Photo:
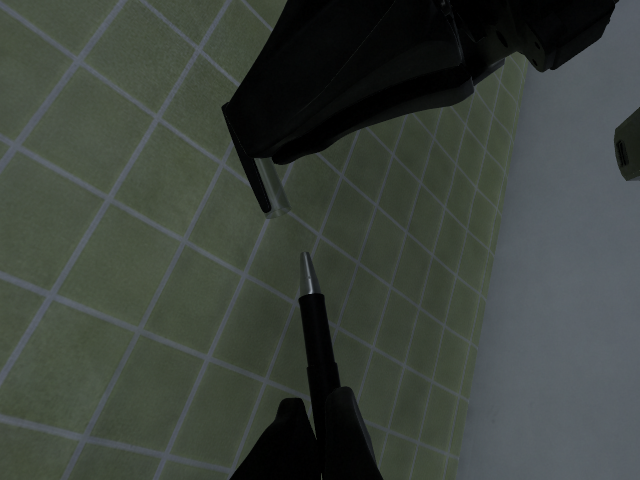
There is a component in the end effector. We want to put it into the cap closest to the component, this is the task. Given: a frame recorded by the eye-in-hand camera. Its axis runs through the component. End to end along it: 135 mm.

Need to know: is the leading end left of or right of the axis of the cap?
right
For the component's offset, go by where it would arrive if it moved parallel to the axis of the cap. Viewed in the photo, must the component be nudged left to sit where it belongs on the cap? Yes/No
Yes
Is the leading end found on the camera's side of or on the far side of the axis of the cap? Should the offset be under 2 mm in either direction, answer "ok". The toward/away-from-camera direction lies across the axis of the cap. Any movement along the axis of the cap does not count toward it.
camera's side
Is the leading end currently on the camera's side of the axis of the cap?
yes
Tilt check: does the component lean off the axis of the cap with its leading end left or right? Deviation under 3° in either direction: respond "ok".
right
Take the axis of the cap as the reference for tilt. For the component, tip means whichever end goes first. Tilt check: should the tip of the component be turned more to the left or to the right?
left
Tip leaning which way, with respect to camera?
Away from the camera.
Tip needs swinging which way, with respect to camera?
Toward the camera.
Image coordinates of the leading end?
(304, 253)
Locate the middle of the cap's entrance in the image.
(278, 213)
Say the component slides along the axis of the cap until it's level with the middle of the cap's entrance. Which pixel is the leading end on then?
(285, 206)
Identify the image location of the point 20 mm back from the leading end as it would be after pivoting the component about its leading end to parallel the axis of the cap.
(327, 309)
